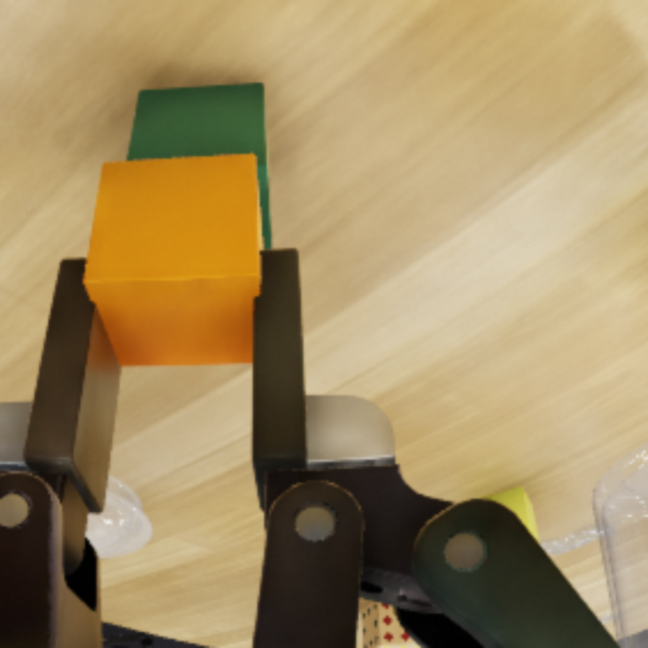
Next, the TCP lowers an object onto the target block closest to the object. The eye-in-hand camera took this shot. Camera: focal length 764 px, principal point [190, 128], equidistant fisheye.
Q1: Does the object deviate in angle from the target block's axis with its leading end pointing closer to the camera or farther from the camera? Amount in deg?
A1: closer, 5°
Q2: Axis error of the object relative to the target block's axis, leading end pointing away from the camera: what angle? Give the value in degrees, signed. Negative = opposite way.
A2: -5
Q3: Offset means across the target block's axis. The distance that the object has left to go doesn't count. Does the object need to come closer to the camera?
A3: No.
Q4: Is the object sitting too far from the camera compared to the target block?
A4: No
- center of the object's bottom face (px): [187, 207]
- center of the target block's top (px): [201, 219]
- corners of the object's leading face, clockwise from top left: [101, 160], [255, 151], [263, 248], [128, 254]
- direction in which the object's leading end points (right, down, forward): [0.04, -0.68, 0.73]
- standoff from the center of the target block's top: 0.0015 m
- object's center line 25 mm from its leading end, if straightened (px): [178, 317]
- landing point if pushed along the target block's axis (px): [187, 201]
